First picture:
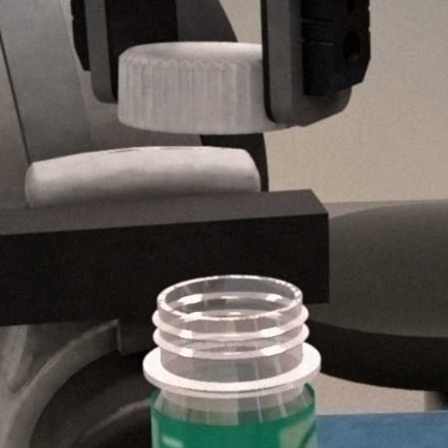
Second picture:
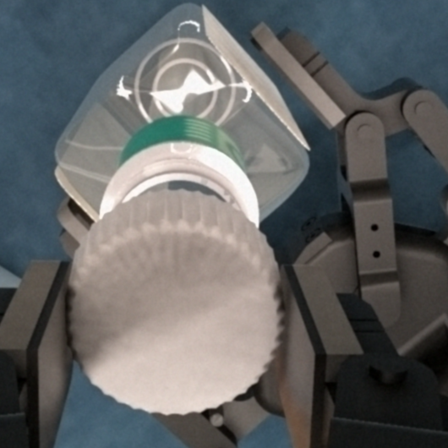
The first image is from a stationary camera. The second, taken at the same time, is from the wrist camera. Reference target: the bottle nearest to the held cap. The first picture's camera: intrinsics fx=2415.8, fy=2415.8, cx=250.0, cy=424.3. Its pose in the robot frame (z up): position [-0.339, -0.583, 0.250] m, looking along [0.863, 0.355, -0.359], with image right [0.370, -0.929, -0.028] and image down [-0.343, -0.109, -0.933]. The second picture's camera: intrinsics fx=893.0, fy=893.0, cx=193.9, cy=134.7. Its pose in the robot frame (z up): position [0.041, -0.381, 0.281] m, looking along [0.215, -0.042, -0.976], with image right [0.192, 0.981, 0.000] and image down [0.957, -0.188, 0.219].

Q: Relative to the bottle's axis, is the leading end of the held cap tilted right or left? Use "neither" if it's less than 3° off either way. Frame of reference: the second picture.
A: neither
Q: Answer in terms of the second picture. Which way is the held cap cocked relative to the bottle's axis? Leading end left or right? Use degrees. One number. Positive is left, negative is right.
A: +1.4
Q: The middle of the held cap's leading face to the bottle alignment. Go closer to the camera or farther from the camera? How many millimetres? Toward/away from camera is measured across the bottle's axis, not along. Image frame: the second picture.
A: 5.4 mm farther
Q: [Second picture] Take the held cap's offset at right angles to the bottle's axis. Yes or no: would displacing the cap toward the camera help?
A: No
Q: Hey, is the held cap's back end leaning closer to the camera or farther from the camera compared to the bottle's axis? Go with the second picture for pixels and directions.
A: Farther
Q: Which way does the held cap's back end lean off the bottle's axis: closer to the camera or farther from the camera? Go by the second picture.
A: Farther
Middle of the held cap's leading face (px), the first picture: (209, 121)
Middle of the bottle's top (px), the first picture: (229, 297)
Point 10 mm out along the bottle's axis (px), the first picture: (228, 251)
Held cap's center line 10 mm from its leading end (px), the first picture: (210, 71)
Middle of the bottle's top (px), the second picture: (178, 239)
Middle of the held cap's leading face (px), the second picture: (174, 283)
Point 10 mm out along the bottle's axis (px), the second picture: (178, 255)
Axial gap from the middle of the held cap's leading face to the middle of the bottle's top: 38.8 mm
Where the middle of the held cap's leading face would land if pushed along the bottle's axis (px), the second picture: (178, 216)
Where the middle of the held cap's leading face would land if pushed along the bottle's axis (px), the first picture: (215, 304)
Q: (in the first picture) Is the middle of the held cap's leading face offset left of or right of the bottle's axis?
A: Left
